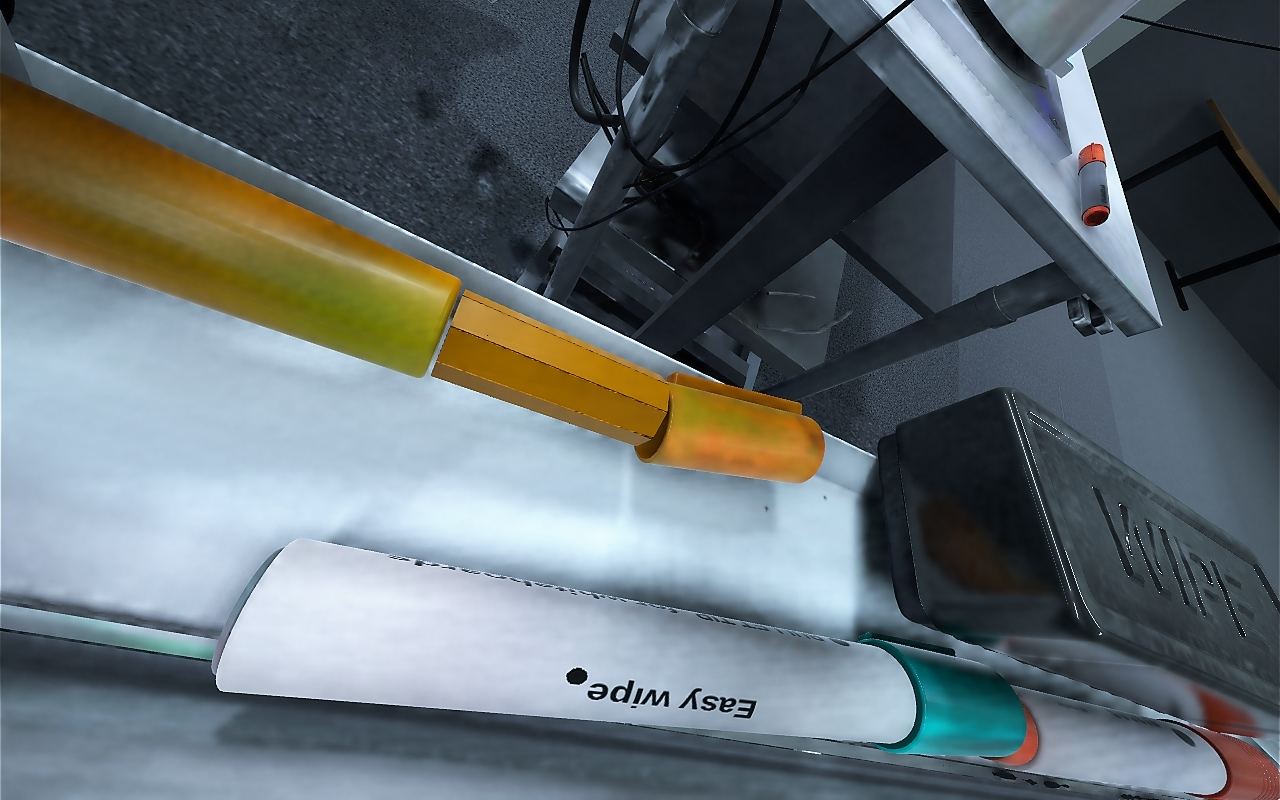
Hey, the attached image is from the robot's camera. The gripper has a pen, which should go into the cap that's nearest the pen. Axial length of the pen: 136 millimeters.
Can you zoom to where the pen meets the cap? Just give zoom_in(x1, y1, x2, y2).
zoom_in(390, 230, 730, 570)
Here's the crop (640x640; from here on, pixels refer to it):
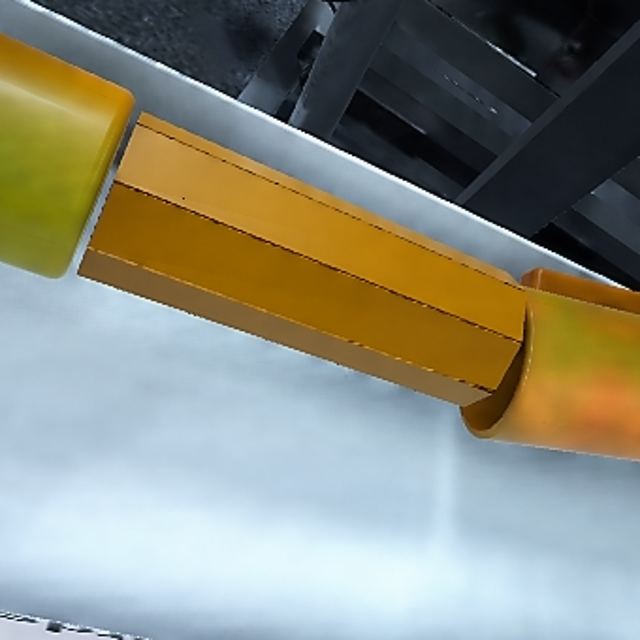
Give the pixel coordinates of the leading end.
[485, 339]
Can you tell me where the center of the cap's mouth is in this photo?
[490, 360]
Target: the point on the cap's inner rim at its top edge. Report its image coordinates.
[505, 289]
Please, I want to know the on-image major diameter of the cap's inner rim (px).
143
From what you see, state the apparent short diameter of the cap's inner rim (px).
60
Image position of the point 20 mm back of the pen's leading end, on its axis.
[294, 264]
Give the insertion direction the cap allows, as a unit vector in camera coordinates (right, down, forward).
[0.90, 0.20, 0.39]
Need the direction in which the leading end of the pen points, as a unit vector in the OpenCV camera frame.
[0.84, 0.33, 0.43]
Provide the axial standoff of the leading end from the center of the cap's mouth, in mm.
2.7
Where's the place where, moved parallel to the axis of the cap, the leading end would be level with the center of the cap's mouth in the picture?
[510, 344]
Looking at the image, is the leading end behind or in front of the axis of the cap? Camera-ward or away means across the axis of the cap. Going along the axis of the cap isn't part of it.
in front
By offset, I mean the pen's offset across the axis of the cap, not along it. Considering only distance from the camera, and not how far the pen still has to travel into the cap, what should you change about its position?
Move it farther from the camera
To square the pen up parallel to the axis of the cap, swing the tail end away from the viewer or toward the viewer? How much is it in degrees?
3° away
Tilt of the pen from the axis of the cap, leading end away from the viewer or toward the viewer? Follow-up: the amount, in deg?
3° away
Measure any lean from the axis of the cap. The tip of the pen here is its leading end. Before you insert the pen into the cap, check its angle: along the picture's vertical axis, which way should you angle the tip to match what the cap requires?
Up
